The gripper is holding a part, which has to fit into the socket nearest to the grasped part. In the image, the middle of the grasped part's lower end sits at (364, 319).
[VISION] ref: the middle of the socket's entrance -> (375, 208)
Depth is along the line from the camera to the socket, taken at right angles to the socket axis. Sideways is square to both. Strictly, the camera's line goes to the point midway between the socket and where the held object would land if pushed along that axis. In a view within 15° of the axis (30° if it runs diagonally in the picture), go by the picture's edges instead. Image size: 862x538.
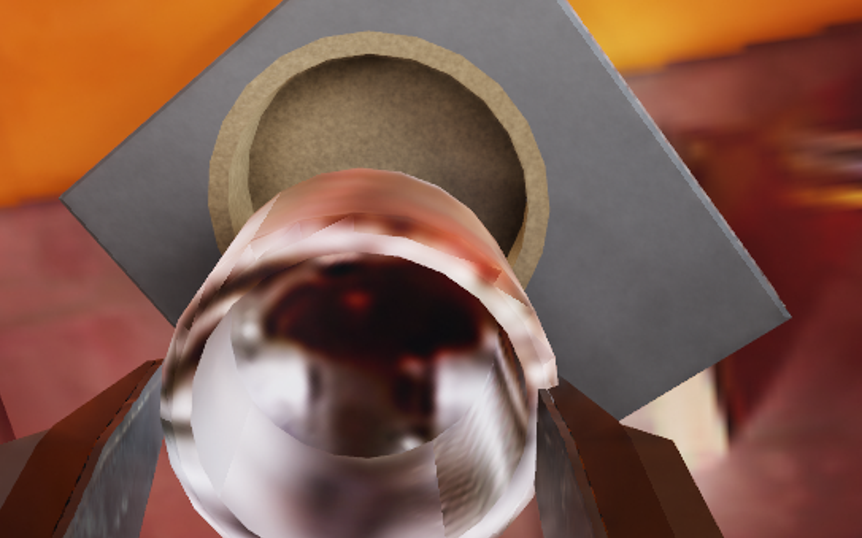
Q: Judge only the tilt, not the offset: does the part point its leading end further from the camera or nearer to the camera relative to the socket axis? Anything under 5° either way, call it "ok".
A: further
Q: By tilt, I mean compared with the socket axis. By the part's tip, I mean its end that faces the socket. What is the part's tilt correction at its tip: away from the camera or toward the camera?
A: The tip needs 9° toward the camera.
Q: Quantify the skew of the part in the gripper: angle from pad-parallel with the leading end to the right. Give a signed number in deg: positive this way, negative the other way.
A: 0
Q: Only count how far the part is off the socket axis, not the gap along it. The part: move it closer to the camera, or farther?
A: Closer
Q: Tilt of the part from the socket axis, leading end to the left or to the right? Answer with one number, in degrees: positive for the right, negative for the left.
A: -5
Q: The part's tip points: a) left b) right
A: a
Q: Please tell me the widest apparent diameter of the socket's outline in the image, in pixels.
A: 304 px
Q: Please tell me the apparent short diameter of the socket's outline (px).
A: 287 px
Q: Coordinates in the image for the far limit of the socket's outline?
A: (320, 333)
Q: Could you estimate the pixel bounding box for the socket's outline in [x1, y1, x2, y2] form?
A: [227, 53, 528, 346]
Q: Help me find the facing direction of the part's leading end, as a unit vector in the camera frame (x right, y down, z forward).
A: [-0.02, -0.26, 0.97]
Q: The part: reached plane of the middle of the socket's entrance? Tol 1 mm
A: no
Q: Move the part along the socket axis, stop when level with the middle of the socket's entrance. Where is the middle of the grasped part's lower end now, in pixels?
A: (374, 293)
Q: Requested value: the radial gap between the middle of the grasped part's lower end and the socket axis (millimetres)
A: 17 mm
